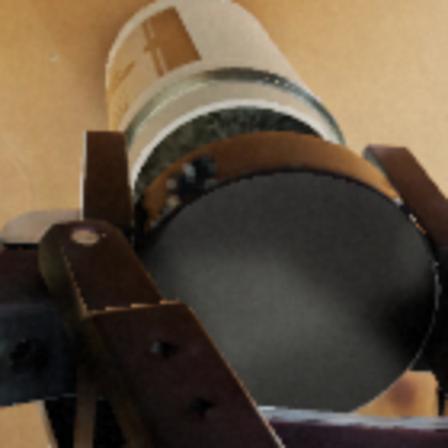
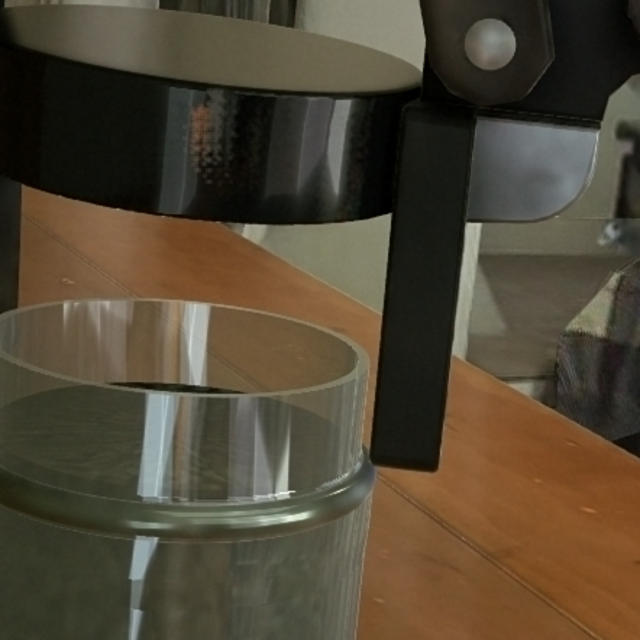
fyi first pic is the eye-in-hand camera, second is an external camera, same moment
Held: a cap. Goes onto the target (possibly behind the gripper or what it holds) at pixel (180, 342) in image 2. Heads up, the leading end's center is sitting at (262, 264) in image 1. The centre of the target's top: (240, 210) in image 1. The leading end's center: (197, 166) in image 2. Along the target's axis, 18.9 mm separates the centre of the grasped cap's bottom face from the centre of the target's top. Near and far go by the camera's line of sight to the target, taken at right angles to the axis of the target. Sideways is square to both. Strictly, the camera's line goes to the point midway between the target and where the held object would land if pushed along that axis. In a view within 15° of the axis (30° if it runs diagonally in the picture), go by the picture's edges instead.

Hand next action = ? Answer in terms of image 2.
Swing the cap's tail end 4° farther from the camera, pivoting on its leading end. Then guide it straight on.
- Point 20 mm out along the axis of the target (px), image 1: (259, 264)
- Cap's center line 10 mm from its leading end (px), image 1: (275, 301)
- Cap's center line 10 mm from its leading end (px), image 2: (205, 68)
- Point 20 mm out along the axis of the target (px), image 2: (193, 153)
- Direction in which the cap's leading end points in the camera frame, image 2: [-0.15, 0.93, 0.34]
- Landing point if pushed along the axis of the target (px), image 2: (185, 344)
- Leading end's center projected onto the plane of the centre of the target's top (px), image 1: (243, 214)
